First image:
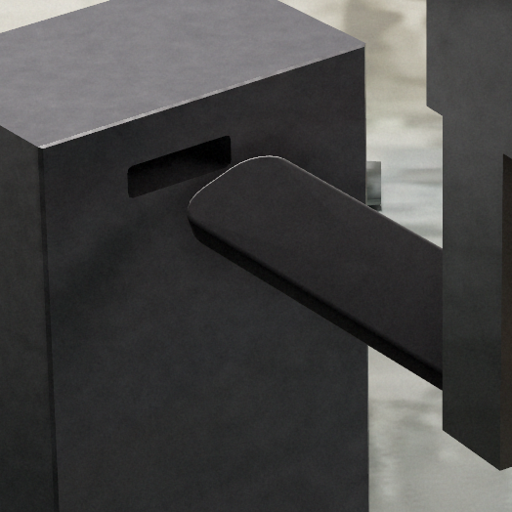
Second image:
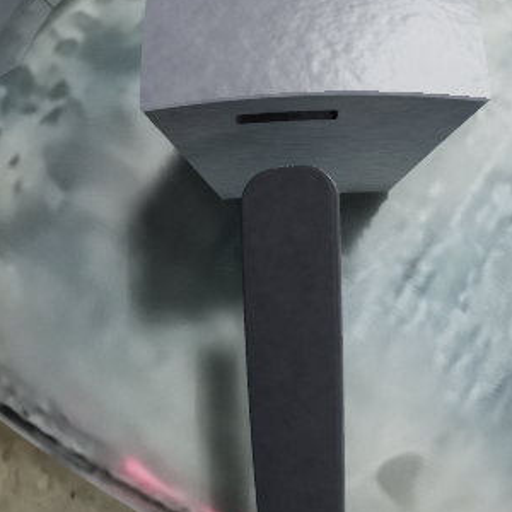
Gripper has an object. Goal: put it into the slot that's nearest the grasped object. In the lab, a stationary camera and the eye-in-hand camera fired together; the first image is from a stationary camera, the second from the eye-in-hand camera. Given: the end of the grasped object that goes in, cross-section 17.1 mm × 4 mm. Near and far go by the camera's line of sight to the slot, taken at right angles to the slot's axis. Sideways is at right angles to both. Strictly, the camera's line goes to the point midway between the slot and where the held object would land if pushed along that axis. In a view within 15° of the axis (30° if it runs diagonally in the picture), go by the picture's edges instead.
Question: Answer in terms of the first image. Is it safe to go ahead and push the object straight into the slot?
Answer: Not yet. Turn the object 19° clockwise, as seen from its tail end. Then push it straight in.
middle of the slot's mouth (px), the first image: [179, 166]
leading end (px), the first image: [220, 187]
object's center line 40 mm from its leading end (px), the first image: [390, 288]
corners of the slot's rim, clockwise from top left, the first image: [127, 167], [230, 134], [231, 165], [128, 199]
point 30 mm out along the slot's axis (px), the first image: [307, 237]
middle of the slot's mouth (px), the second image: [286, 116]
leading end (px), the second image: [288, 167]
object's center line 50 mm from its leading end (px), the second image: [296, 450]
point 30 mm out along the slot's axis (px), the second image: [294, 284]
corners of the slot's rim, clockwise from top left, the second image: [233, 115], [339, 109], [336, 119], [236, 124]
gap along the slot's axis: 10 mm
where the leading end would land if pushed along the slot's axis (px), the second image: [286, 115]
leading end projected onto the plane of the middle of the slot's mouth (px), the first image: [179, 164]
